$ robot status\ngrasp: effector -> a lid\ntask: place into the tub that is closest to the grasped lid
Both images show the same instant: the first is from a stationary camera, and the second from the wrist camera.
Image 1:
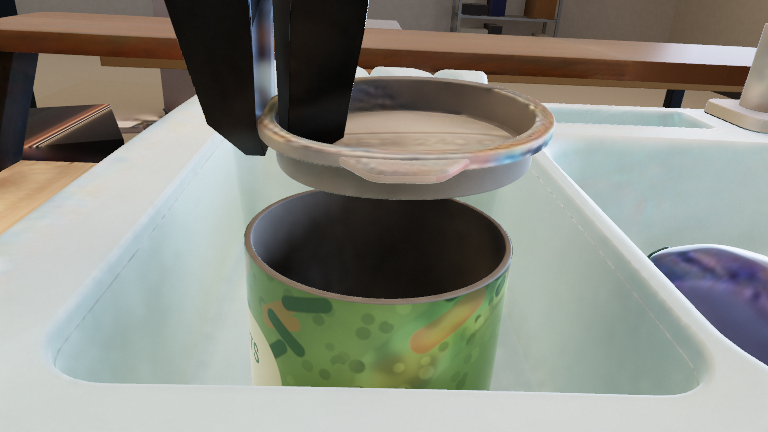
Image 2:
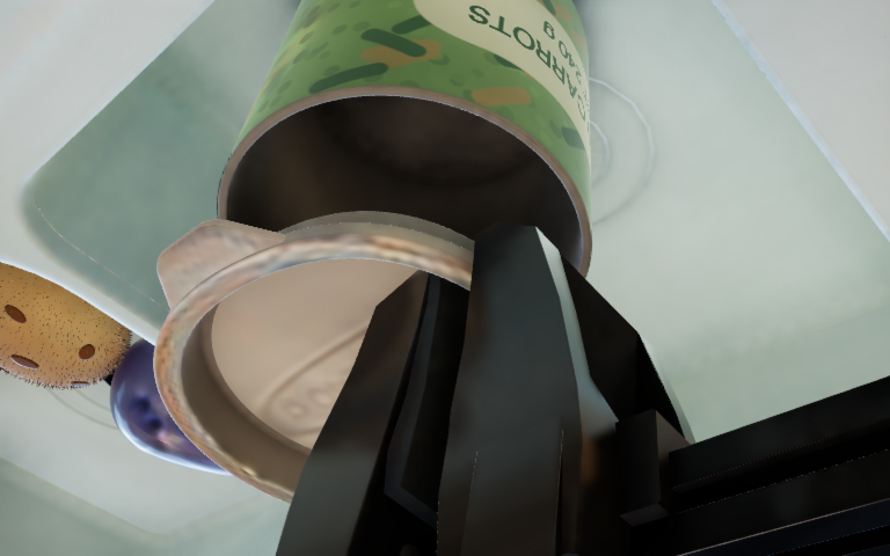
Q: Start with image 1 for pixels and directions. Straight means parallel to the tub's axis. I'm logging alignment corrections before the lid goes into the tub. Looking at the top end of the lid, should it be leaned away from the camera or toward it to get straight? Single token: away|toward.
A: away
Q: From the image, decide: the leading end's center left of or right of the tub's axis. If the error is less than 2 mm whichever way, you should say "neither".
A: Right
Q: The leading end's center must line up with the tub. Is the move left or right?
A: Left
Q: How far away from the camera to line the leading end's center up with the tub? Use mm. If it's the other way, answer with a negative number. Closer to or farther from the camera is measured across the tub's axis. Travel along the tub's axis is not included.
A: -3.3
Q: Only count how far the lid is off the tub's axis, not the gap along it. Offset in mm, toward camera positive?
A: -3.3 mm
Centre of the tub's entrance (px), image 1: (379, 230)
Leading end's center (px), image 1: (403, 150)
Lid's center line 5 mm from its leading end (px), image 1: (404, 129)
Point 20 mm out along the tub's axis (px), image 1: (383, 149)
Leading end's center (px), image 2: (376, 355)
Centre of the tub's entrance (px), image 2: (402, 247)
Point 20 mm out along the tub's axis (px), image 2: (383, 338)
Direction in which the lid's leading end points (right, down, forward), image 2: [0.11, -0.66, 0.74]
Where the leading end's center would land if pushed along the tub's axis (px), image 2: (394, 269)
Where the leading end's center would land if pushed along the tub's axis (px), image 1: (398, 225)
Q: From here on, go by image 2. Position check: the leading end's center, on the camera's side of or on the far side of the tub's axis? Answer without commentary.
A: Far side
